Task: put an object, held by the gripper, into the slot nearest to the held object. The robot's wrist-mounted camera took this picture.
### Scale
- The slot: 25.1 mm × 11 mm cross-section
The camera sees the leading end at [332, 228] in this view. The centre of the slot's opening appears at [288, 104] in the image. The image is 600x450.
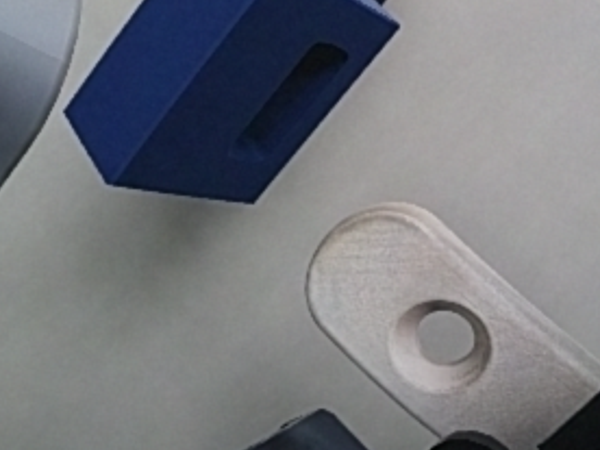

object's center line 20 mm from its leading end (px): [429, 321]
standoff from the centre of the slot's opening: 20.9 mm
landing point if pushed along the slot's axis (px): [254, 136]
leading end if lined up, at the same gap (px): [368, 194]
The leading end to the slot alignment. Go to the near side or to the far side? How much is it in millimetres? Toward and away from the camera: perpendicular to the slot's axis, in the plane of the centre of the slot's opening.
0.7 mm to the near side
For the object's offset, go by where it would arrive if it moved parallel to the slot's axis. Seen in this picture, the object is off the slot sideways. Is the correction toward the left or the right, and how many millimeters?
Toward the right, 7.5 mm
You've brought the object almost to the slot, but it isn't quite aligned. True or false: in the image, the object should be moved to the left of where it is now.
False
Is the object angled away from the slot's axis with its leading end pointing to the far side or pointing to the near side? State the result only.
near side
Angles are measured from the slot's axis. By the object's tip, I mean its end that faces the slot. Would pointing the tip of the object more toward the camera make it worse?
Yes
